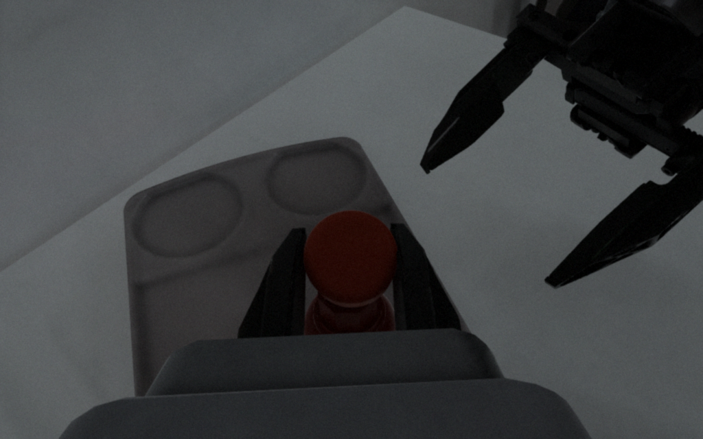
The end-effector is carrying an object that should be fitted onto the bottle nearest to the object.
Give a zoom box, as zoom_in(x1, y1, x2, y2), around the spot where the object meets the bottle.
zoom_in(260, 180, 430, 350)
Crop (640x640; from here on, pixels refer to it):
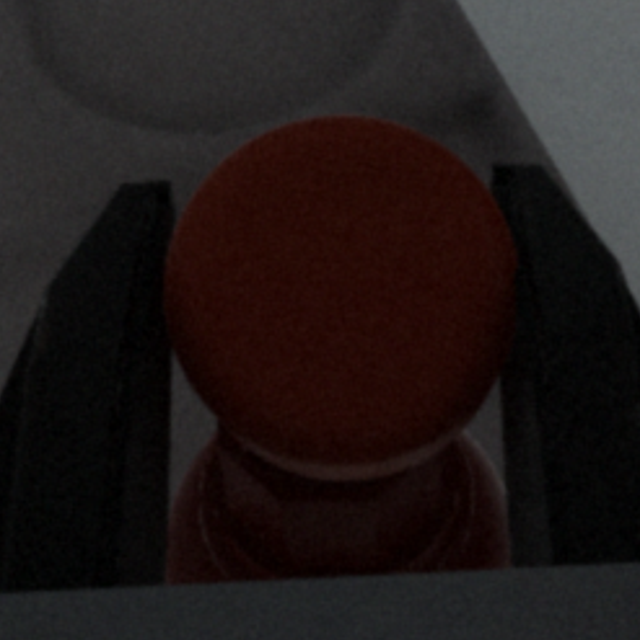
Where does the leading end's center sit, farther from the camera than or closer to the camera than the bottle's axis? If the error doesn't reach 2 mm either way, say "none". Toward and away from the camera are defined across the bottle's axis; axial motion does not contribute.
closer
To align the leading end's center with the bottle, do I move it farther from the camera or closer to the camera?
farther
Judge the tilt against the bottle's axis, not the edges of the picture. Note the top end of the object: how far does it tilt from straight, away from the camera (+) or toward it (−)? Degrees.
-24°
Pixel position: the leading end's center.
(345, 319)
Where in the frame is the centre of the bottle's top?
(330, 399)
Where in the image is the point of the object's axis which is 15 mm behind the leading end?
(342, 291)
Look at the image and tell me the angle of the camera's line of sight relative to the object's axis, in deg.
9
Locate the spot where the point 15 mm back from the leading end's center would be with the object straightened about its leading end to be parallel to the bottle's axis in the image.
(339, 226)
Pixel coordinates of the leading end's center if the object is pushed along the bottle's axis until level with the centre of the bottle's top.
(351, 423)
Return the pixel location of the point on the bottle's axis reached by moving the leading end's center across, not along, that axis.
(321, 294)
